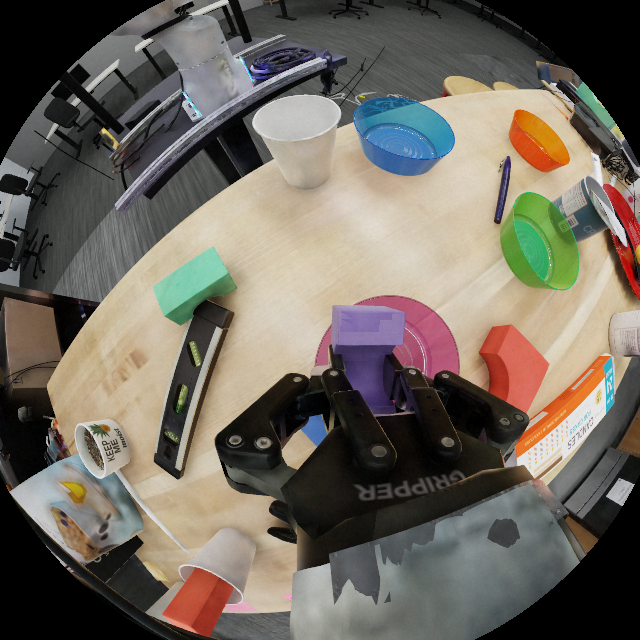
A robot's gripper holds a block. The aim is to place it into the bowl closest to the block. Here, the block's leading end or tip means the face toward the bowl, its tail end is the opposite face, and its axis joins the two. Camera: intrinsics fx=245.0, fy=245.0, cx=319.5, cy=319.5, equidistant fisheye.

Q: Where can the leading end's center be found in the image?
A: (356, 358)

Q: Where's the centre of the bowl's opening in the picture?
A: (391, 371)

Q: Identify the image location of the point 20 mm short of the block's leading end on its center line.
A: (362, 367)

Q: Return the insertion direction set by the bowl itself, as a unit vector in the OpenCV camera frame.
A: [0.09, 0.09, 0.99]

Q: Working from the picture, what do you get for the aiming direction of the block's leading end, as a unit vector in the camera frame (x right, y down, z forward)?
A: [-0.05, -0.14, 0.99]

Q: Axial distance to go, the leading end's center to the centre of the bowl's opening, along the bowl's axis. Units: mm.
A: Hard to tell when looking along the axis: probably 3 to 23 mm. A side view would settle it.

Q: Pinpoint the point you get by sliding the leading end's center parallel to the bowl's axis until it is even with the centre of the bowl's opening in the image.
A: (355, 357)

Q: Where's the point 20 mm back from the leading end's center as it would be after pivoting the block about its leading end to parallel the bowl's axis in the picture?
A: (358, 360)

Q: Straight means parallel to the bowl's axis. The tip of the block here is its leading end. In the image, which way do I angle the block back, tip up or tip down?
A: Tip down

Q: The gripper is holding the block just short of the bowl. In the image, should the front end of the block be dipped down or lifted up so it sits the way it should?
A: down

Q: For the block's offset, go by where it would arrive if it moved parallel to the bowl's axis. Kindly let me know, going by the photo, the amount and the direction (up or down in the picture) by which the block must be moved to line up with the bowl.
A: Down, 11.6 mm

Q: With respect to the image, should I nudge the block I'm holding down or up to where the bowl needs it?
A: down

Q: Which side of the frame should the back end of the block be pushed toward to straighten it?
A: Left

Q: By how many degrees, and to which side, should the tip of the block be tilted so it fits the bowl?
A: 8° to the right
